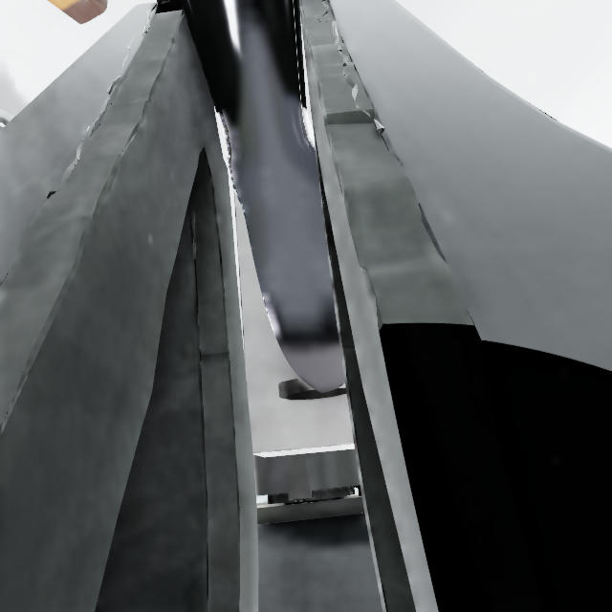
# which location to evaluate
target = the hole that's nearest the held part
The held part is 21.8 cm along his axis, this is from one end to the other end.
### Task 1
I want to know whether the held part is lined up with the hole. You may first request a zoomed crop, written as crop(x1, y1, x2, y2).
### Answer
crop(220, 250, 410, 440)
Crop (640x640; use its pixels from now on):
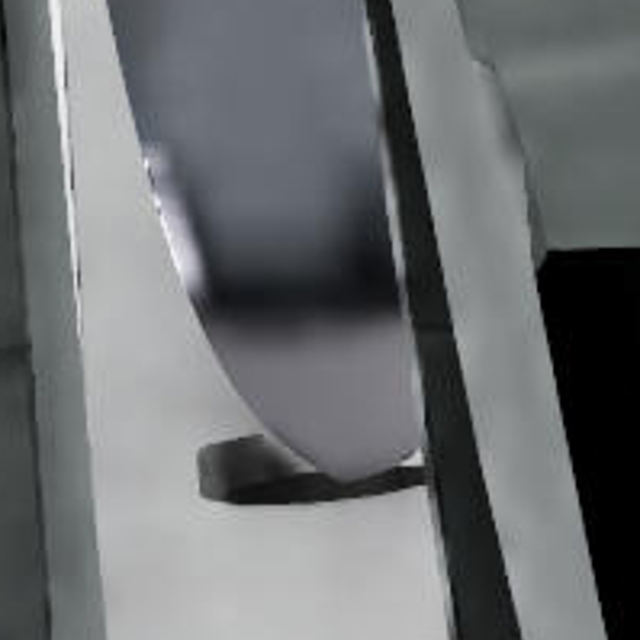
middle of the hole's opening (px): (327, 462)
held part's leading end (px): (357, 476)
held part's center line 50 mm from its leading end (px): (325, 253)
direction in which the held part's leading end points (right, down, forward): [0.07, 0.39, 0.92]
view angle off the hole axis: 8°

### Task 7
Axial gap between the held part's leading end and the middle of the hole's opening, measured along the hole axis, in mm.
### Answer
Hard to tell from nearly end-on: probably 0 to 16 mm. A look from the side would help.
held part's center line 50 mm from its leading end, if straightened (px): (335, 362)
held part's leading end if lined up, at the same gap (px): (326, 461)
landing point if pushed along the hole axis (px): (357, 476)

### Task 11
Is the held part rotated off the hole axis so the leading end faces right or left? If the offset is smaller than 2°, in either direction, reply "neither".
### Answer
neither

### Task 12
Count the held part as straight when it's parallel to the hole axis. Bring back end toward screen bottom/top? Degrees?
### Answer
Toward screen bottom, 8°

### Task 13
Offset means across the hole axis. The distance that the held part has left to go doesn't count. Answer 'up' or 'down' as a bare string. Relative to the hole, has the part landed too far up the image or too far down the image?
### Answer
down

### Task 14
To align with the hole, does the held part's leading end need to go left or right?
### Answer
left
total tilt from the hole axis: 8°
